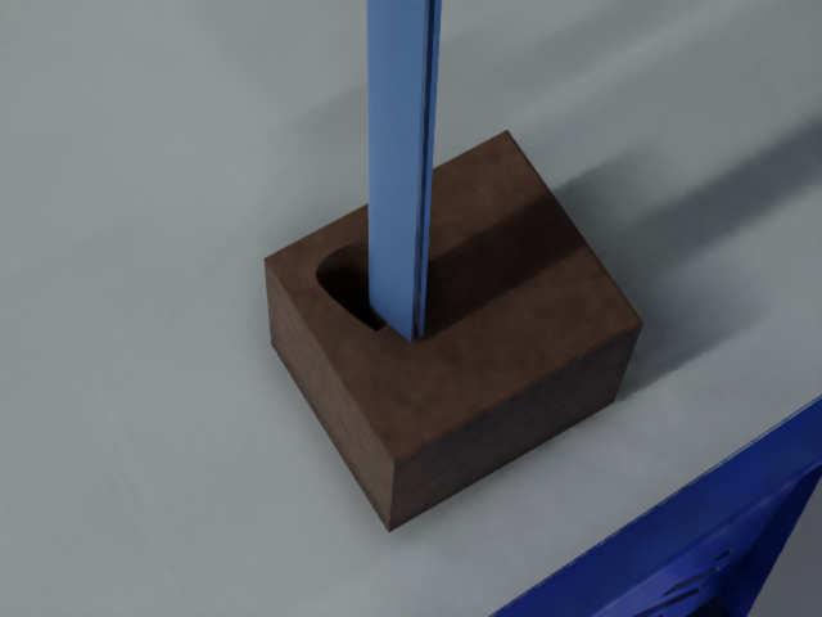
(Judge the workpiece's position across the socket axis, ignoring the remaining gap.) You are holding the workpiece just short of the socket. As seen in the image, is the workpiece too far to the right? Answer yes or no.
Yes

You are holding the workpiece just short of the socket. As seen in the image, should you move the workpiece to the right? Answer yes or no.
No

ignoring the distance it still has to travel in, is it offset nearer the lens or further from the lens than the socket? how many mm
nearer the lens, 5.5 mm
